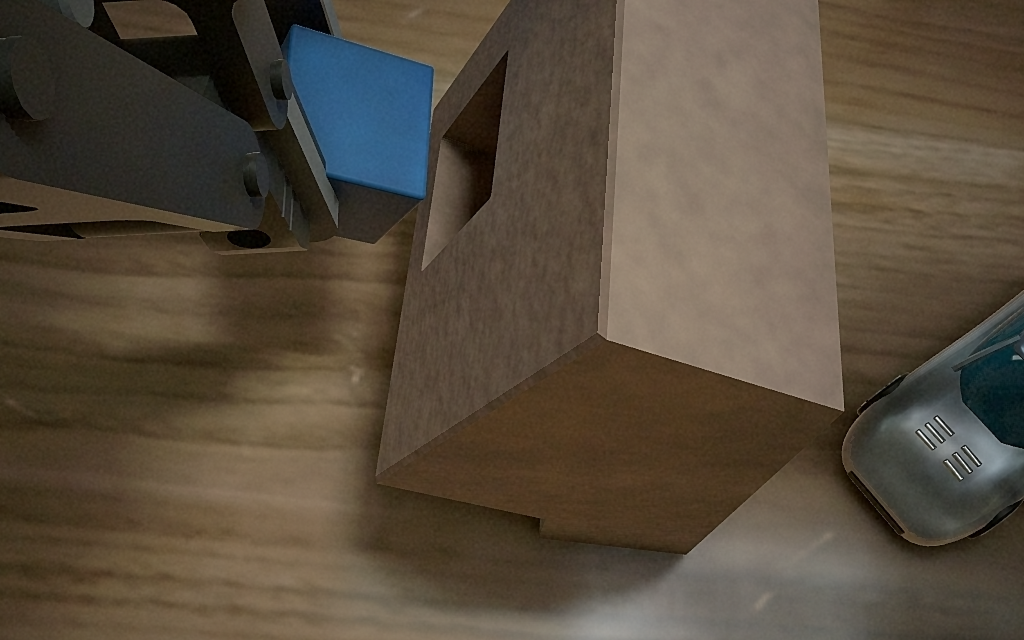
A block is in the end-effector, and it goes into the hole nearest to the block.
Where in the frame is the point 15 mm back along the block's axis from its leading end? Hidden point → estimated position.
[323, 139]
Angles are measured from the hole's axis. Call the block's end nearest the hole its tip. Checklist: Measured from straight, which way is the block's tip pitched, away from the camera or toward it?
The tip is pitched 5° away from the camera.
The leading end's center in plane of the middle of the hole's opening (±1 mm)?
no
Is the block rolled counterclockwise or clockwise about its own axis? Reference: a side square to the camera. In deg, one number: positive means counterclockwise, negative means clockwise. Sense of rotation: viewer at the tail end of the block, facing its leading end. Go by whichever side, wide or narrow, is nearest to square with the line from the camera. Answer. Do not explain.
+27
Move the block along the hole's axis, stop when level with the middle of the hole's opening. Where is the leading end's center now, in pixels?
[441, 172]
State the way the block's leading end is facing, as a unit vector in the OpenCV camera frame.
[0.89, 0.16, 0.43]
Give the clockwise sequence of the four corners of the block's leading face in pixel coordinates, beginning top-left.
[435, 65], [426, 199], [375, 245], [385, 125]
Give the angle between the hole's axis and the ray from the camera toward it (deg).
74°
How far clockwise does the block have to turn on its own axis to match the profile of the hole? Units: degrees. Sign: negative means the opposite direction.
-6
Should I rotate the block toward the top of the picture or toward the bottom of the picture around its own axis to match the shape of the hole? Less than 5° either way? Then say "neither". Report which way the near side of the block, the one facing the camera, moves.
up
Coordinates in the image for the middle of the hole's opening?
[463, 164]
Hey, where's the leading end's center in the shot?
[404, 159]
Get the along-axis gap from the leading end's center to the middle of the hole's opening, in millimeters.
7 mm
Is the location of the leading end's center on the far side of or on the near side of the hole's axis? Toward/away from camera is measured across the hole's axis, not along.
far side
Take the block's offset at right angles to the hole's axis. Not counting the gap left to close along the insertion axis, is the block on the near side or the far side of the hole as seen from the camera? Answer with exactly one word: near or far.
far
